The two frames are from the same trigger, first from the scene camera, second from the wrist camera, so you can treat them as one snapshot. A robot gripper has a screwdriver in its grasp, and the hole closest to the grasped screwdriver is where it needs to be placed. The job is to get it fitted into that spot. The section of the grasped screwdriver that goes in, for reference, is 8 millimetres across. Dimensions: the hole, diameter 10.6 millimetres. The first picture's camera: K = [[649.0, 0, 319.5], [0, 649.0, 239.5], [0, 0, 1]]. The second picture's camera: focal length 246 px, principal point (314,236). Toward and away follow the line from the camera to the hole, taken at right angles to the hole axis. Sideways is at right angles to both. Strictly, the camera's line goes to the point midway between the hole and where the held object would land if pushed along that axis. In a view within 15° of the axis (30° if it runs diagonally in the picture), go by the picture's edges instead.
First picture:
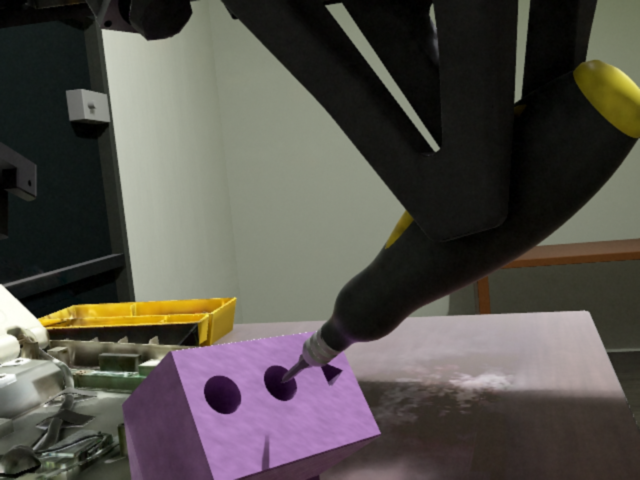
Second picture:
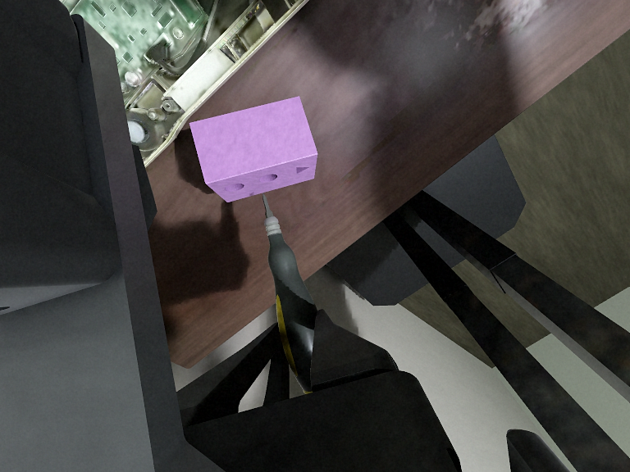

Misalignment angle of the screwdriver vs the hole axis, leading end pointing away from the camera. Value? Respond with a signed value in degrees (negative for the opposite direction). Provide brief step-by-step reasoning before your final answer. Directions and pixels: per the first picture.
If it were straight, the screwdriver would be seen about 42° from end-on
It's seen about 42° from end-on
Its tail end leans 42 - 42 = 0°
Answer: 0

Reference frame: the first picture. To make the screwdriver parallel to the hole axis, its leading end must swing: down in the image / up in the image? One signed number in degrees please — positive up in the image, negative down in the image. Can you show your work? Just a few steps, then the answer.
Leading end at (281,382)
50 mm back along its center line: (400,280)
If it were straight, that would be at (401,280)
The difference has a component of 1.1 px up in the image
At about 4.67 px/mm, that's 1.1 / 4.67 = 0.2 mm
Its tail end leans asin(0.2 / 50) = 0° that way
Answer: 0

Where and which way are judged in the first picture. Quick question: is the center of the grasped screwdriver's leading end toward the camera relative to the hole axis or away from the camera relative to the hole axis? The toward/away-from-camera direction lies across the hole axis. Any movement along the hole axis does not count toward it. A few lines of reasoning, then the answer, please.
The first picture: leading end at (281,382), hole at (280,382)
The second picture: leading end at (262,193), hole at (268,178)
Let g be the gap along the axis, d the offset away from the first picture's camera, and s the offset downward in the first picture
s ≈ 0.0 mm
In the first picture it looks 0.2 mm out along the axis: 0.67 g + 0.74 d = 0.2
In the second picture it looks 6.9 mm out along the axis: 0.93 g - 0.15 d + 0.33 s = 6.9
Solving: g = 6.5 mm, d = -5.6 mm
Answer: toward

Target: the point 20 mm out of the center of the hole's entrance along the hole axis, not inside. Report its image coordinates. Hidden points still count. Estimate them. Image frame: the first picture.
(320,348)

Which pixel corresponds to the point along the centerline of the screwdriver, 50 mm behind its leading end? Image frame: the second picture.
(287,279)

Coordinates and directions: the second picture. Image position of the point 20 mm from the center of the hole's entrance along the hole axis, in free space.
(278,212)

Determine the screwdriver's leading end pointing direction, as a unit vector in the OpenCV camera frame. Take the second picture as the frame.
[-0.29, -0.95, 0.11]

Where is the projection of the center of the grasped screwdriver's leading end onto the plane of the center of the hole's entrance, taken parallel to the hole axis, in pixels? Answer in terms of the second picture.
(259,182)

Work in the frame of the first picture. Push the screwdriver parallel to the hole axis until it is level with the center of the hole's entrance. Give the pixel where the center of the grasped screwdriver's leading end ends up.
(268,393)

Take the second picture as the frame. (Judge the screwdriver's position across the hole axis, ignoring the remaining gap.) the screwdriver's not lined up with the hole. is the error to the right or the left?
to the left
